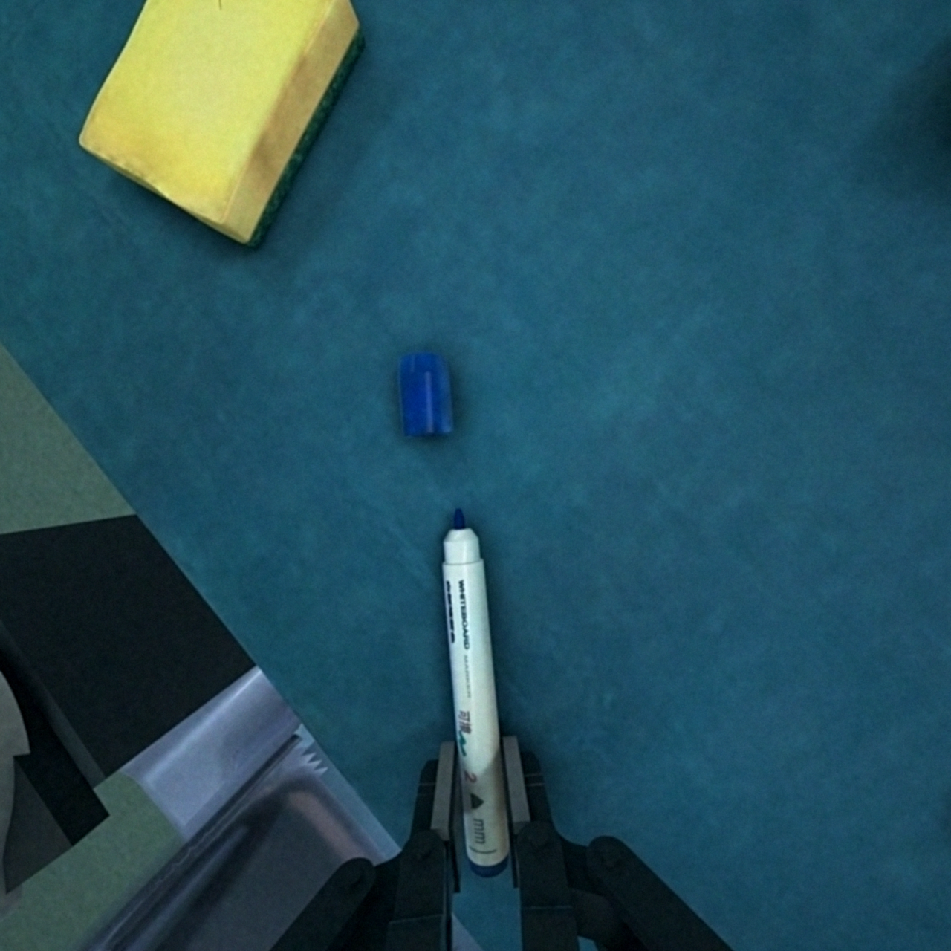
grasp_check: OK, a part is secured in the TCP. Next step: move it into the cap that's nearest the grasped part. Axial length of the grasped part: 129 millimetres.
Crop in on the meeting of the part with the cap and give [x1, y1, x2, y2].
[330, 360, 540, 570]
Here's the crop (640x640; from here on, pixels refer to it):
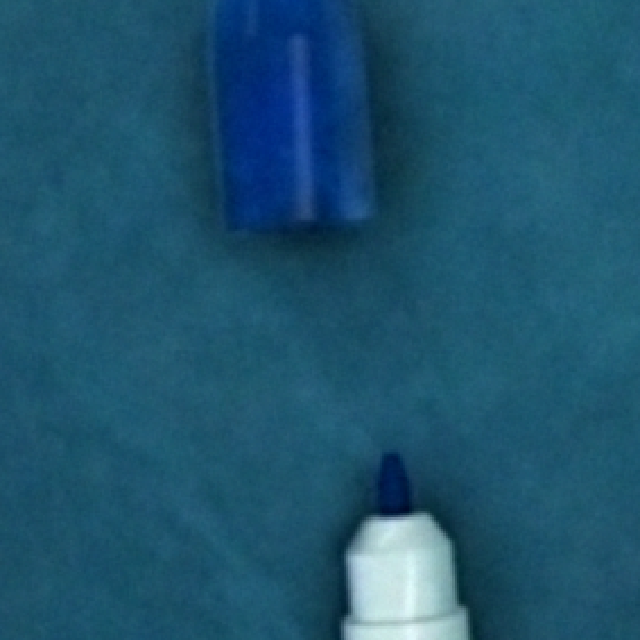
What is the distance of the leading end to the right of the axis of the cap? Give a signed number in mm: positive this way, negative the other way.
9
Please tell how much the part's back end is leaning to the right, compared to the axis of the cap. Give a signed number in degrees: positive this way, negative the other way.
0
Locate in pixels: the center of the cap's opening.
(300, 228)
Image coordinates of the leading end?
(390, 452)
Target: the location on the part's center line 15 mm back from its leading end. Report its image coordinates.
(400, 572)
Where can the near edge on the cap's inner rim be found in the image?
(298, 225)
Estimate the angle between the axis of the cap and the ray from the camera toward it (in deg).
87
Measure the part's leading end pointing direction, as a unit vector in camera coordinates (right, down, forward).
[-0.09, -0.99, 0.06]
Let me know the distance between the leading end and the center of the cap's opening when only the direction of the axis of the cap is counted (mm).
29
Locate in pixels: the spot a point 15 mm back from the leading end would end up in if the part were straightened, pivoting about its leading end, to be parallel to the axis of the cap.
(399, 570)
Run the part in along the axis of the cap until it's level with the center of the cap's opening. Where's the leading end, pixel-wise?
(372, 223)
